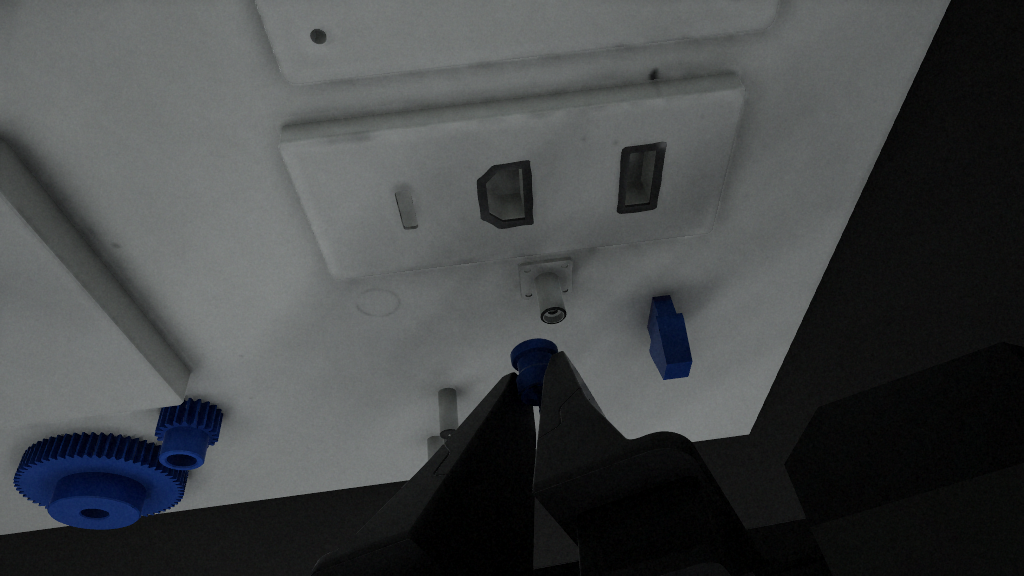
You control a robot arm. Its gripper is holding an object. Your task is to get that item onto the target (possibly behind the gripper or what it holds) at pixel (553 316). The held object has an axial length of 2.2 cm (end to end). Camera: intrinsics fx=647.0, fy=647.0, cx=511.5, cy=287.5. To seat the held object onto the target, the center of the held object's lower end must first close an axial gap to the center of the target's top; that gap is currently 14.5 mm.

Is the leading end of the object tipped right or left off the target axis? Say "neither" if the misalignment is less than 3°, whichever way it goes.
neither
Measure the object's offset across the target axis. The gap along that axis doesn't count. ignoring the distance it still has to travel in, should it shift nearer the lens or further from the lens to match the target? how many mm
further from the lens, 3.7 mm
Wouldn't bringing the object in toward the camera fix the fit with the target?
No
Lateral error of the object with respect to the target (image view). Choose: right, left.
Left
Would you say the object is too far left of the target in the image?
Yes
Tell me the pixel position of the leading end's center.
(533, 351)
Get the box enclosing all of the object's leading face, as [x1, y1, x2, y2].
[510, 337, 557, 365]
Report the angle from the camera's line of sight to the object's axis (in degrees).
56°
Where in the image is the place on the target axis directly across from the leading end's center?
(561, 353)
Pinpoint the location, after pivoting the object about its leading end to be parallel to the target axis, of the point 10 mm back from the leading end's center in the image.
(538, 379)
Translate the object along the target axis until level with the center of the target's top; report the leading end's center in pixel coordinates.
(527, 314)
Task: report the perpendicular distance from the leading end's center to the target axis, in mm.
8.9 mm
